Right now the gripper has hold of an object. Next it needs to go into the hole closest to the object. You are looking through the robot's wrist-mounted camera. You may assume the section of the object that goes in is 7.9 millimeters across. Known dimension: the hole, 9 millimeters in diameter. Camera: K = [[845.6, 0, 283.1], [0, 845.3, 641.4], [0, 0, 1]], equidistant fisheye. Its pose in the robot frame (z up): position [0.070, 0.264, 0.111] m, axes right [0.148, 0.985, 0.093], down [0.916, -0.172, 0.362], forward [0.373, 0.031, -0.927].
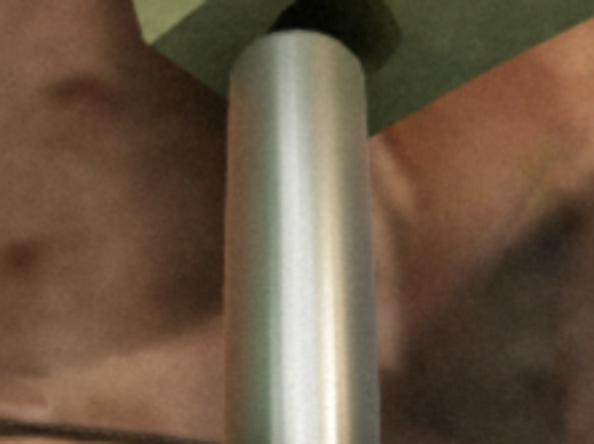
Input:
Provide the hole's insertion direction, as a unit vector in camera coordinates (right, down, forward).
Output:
[-0.25, -0.95, 0.19]
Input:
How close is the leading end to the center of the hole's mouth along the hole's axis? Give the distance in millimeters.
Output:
2.6 mm
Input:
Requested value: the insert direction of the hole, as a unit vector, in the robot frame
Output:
[-0.84, -0.08, -0.54]
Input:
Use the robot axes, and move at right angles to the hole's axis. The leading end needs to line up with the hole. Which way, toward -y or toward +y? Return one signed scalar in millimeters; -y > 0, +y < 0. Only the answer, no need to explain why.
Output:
-3.1
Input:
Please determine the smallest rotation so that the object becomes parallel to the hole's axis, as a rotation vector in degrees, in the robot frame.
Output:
[-7, -9, 12]
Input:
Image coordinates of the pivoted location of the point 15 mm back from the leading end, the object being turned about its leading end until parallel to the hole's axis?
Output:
[372, 243]
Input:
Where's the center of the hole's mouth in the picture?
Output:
[334, 41]
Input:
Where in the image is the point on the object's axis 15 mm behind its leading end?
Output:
[299, 272]
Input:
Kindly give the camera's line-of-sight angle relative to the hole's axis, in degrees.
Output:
42 degrees
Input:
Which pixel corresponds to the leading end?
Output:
[296, 65]
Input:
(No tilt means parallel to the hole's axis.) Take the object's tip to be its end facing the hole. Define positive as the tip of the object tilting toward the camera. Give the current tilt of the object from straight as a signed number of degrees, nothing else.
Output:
4
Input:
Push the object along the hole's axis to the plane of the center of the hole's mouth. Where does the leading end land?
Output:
[286, 41]
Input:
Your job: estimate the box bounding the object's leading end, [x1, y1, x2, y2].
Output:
[230, 22, 363, 103]
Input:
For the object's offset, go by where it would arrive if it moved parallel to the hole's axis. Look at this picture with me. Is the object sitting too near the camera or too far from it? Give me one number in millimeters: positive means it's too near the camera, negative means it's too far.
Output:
+1.5 mm
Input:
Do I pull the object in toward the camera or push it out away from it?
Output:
Push it out away from the camera, 1.5 mm.
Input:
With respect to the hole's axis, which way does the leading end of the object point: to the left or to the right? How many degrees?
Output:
right, 16 degrees
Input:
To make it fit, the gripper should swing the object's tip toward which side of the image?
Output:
Left
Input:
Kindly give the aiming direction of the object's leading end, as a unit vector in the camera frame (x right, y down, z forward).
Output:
[0.00, -1.00, 0.04]
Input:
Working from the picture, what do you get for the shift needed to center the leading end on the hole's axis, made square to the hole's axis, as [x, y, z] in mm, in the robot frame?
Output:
[0.1, 3.1, -0.6]
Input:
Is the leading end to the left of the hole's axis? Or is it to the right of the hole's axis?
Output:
left
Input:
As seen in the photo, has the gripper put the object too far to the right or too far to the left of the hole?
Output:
It has put it too far to the left.
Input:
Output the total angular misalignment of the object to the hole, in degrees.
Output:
17 degrees
